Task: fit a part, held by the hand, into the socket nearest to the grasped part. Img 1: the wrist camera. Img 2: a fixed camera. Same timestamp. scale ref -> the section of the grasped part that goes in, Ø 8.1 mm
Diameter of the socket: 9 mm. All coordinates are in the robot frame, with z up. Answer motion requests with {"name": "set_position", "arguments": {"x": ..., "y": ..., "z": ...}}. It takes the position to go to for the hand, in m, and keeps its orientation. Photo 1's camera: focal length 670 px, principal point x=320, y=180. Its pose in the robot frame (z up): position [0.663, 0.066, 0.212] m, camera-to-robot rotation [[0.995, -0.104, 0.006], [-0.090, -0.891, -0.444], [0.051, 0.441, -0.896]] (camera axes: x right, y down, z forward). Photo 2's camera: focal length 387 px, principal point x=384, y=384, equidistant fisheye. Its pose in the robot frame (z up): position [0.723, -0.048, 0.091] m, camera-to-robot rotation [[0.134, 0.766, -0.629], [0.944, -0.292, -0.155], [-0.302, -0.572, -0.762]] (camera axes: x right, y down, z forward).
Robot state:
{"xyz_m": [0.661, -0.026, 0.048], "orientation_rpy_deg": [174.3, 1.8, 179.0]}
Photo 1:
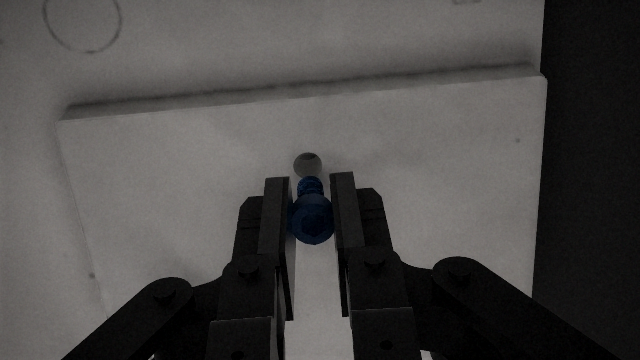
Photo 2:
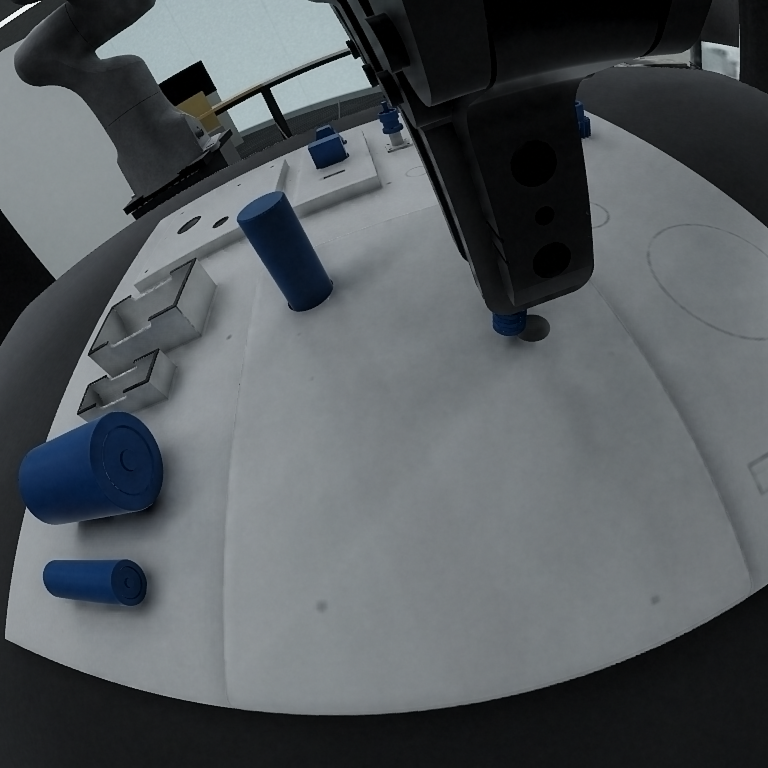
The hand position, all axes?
[0.661, -0.026, 0.048]
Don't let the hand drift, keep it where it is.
{"name": "set_position", "arguments": {"x": 0.661, "y": -0.026, "z": 0.048}}
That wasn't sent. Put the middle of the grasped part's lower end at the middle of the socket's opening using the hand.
{"name": "set_position", "arguments": {"x": 0.661, "y": -0.020, "z": 0.045}}
